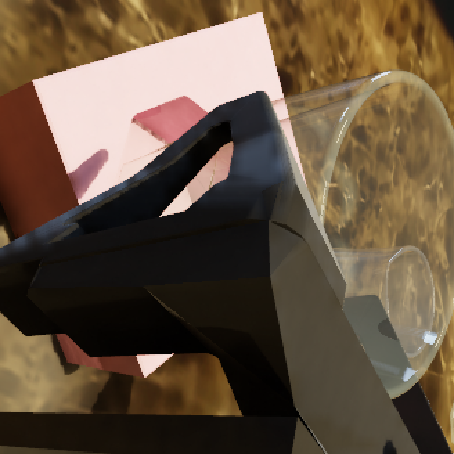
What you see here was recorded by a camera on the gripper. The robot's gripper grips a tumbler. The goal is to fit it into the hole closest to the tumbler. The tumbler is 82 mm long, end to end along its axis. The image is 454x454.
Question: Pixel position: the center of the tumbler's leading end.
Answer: (168, 232)

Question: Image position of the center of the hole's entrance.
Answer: (189, 196)

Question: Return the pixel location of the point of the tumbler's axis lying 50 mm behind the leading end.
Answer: (292, 235)

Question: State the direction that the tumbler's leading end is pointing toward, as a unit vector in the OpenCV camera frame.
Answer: [-0.65, -0.07, 0.76]

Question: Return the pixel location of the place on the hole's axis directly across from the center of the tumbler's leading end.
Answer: (195, 195)

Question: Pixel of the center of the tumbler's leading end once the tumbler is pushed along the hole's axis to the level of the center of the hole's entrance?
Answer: (162, 233)

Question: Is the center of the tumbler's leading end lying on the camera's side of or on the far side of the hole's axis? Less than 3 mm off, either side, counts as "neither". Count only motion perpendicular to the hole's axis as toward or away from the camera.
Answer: camera's side

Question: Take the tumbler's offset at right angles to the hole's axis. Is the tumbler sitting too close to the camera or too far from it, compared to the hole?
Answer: Too close
